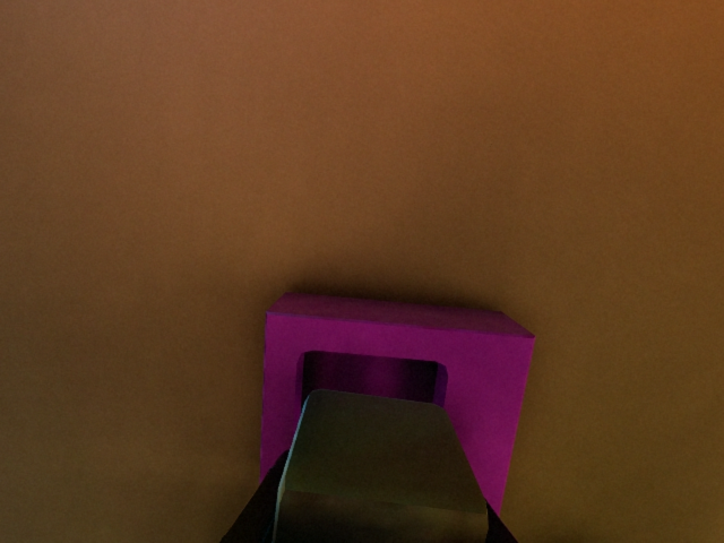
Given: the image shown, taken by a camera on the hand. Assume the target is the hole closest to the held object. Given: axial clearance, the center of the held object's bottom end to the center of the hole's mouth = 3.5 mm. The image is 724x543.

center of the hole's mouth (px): (367, 424)
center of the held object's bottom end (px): (367, 452)
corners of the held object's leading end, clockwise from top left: (311, 384), (443, 402), (420, 514), (296, 498)
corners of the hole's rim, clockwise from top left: (297, 348), (450, 362), (430, 493), (290, 480)
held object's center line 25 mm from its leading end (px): (370, 537)
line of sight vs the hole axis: 36 degrees
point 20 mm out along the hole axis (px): (367, 479)
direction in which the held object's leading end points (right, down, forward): [0.00, -0.17, 0.98]
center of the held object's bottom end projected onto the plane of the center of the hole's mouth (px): (367, 443)
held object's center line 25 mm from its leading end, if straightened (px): (368, 538)
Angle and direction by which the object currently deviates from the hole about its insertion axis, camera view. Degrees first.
3° clockwise
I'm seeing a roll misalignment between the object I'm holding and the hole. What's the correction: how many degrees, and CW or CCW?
3° CCW
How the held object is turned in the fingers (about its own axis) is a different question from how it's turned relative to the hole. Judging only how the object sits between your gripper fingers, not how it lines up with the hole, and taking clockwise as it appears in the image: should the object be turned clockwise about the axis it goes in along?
No
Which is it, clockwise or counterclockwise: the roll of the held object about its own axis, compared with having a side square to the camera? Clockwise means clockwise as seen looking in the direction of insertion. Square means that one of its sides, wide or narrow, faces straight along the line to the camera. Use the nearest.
clockwise
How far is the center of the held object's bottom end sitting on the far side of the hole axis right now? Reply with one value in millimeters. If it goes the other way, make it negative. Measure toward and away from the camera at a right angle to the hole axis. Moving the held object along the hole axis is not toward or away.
+6.6
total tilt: 1 degree
